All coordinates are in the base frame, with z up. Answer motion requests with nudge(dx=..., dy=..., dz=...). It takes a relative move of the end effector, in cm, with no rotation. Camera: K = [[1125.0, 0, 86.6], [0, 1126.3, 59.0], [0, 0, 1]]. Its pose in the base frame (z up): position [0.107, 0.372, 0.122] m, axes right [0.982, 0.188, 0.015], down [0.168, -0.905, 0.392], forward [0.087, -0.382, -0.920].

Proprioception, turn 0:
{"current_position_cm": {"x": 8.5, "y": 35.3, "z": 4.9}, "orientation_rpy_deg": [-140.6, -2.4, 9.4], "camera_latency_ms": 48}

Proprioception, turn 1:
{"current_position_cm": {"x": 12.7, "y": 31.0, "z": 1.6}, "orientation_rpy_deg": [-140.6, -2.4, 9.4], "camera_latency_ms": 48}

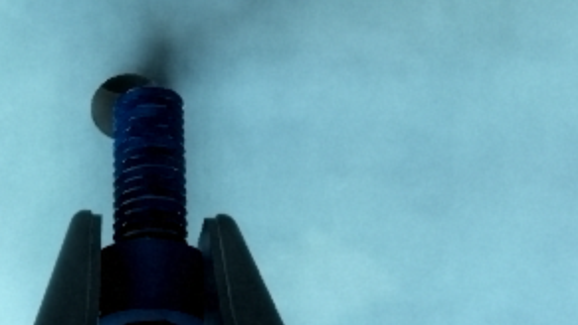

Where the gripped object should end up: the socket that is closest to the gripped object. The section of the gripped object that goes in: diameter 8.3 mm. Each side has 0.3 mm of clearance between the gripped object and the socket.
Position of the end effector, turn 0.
{"x": 8.5, "y": 35.3, "z": 4.9}

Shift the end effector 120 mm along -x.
nudge(dx=-12.0, dy=0.0, dz=0.0)

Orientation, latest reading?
[-140.6, -2.4, 9.4]

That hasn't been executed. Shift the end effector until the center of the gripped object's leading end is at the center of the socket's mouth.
nudge(dx=-0.2, dy=-0.3, dz=-0.4)
